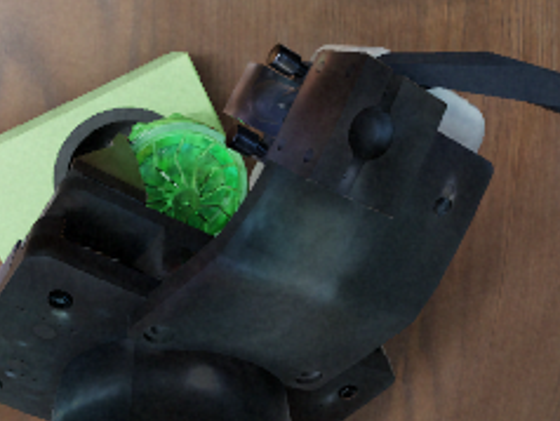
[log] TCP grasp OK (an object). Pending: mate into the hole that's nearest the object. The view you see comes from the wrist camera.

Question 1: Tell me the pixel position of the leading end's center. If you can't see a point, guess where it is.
[171, 171]
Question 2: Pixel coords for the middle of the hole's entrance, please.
[127, 179]
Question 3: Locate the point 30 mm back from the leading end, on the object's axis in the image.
[184, 198]
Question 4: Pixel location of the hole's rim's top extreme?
[127, 120]
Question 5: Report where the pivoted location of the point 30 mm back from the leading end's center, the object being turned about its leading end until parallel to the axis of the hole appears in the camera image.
[188, 191]
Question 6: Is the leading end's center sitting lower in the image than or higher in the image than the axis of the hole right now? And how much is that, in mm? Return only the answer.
higher, 7 mm
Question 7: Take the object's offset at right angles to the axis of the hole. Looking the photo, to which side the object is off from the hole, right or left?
Right
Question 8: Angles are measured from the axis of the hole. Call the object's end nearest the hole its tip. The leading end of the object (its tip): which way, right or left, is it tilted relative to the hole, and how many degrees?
Right, 3.2°
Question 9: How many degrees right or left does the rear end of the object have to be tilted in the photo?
3.2° right.
